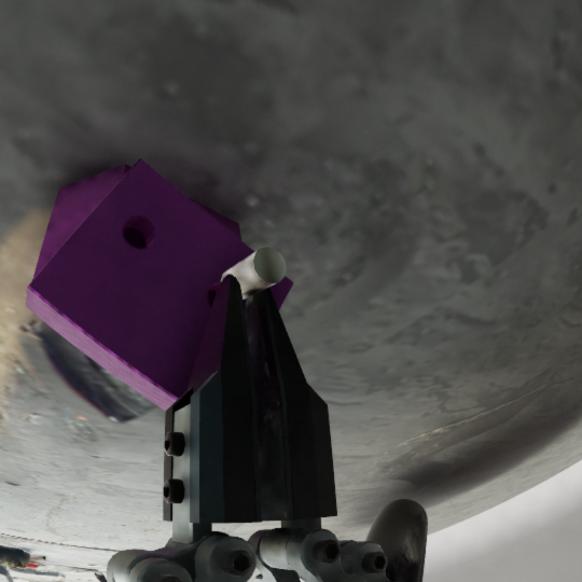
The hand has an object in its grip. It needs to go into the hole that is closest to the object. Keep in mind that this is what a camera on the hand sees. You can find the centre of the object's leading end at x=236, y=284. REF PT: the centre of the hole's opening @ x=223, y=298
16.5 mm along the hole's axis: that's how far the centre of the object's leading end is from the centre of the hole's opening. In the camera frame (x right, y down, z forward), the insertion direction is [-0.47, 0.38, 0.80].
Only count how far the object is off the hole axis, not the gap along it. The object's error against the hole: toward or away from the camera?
Toward
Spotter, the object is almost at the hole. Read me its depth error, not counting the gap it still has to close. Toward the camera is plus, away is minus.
+3.2 mm
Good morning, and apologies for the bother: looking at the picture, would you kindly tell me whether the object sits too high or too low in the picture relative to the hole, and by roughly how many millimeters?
Too high, by 1.7 mm
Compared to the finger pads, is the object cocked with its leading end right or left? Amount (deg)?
Right, 1°
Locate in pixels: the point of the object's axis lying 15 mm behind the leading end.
x=264, y=268
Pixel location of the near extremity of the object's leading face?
x=222, y=291
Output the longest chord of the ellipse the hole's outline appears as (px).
34 px
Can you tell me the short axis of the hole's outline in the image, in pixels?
30 px
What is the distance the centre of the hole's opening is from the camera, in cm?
13.7 cm
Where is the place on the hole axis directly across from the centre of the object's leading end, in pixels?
x=248, y=285
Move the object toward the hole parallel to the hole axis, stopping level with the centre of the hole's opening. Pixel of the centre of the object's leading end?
x=211, y=297
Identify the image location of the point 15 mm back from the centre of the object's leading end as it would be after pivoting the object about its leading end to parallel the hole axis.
x=263, y=269
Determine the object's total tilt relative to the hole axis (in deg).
1°
